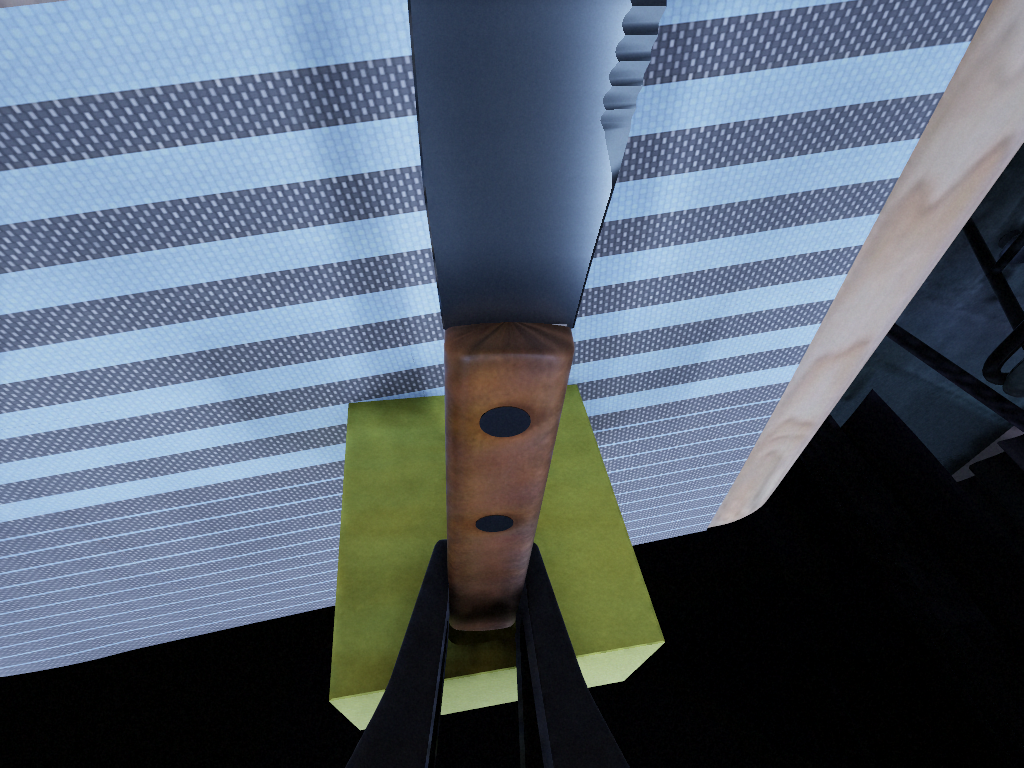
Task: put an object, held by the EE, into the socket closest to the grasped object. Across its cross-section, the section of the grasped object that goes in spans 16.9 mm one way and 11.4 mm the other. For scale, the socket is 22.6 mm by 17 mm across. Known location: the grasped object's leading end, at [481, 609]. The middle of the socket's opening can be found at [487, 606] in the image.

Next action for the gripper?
Turn the object 6° counterclockwise, as seen from its tail end. Then push it straight in.

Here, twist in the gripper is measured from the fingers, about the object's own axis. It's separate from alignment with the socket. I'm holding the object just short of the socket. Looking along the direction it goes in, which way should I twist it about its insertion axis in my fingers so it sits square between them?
Clockwise

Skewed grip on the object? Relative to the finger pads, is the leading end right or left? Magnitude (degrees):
right, 1°
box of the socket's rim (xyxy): [441, 569, 535, 648]
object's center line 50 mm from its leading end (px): [488, 523]
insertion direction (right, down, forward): [-0.07, 0.67, 0.74]
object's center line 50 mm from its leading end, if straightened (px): [487, 517]
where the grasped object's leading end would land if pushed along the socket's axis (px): [480, 613]
